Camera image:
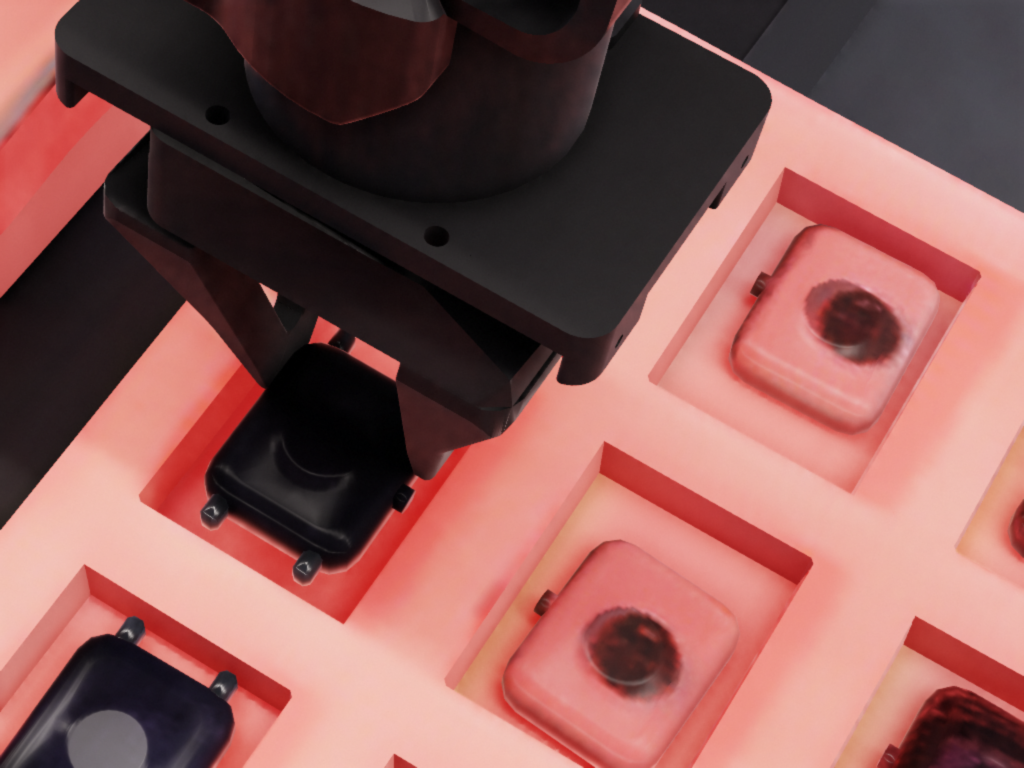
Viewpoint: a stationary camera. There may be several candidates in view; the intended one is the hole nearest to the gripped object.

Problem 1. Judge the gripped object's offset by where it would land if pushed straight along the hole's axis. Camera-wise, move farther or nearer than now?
Farther
